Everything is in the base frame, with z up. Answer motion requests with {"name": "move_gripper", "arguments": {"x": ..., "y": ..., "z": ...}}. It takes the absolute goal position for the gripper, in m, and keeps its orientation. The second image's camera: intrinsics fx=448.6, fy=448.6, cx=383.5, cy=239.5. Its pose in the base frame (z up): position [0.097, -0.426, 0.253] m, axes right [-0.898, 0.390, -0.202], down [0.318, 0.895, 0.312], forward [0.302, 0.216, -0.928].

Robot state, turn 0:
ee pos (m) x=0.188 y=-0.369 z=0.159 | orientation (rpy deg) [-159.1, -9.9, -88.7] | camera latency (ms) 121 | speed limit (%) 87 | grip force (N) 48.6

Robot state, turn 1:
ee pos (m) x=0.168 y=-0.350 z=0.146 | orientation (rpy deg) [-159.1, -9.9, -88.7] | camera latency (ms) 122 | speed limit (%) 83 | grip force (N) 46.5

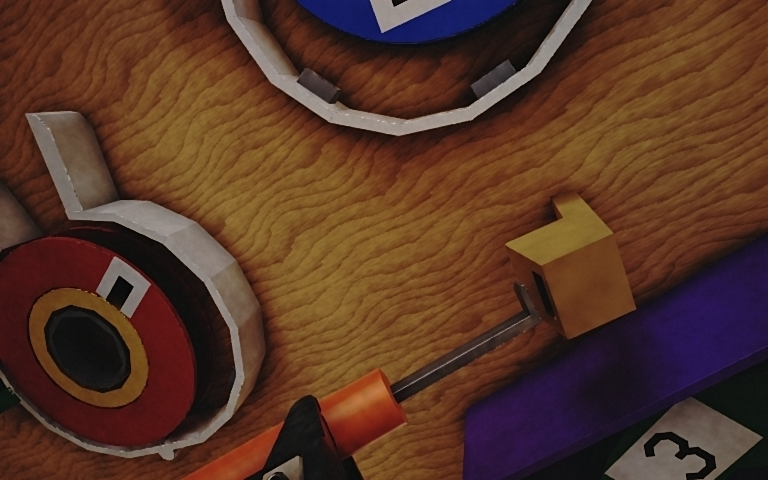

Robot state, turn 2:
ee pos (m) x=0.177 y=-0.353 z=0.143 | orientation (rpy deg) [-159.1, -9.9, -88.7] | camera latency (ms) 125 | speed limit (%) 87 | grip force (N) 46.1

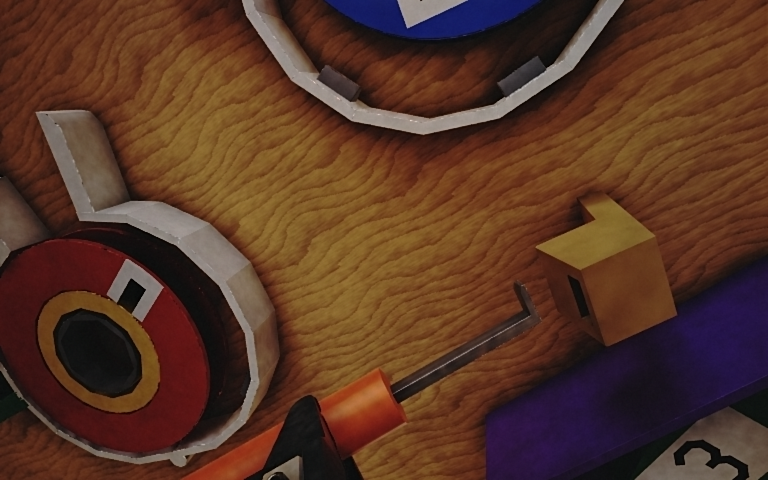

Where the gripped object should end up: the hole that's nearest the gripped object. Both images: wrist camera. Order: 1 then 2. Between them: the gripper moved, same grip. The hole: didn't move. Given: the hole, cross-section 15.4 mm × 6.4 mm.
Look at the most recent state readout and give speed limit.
87%
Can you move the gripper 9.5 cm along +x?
{"name": "move_gripper", "arguments": {"x": 0.272, "y": -0.353, "z": 0.143}}
